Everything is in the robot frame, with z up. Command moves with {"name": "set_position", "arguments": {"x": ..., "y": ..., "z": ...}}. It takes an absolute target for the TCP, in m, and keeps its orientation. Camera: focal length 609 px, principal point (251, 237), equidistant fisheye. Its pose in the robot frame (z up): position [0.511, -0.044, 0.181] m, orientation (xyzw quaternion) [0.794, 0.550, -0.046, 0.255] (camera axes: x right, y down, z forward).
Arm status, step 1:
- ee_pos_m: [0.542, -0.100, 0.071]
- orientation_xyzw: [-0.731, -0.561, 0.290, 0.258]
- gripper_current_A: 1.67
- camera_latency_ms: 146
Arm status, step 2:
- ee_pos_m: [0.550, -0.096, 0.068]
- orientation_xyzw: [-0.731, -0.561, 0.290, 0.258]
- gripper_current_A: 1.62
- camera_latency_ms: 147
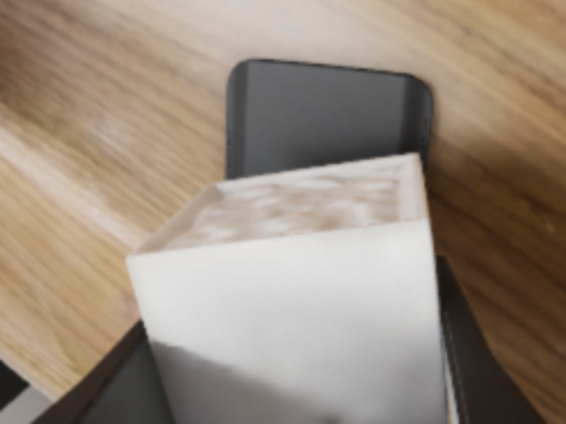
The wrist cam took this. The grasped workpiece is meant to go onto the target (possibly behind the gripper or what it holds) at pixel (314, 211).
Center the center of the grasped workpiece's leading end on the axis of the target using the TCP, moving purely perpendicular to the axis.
{"name": "set_position", "arguments": {"x": 0.543, "y": -0.107, "z": 0.068}}

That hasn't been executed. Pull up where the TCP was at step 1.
[0.542, -0.100, 0.071]

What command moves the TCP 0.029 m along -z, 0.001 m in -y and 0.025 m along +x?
{"name": "set_position", "arguments": {"x": 0.575, "y": -0.097, "z": 0.039}}

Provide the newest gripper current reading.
1.62 A
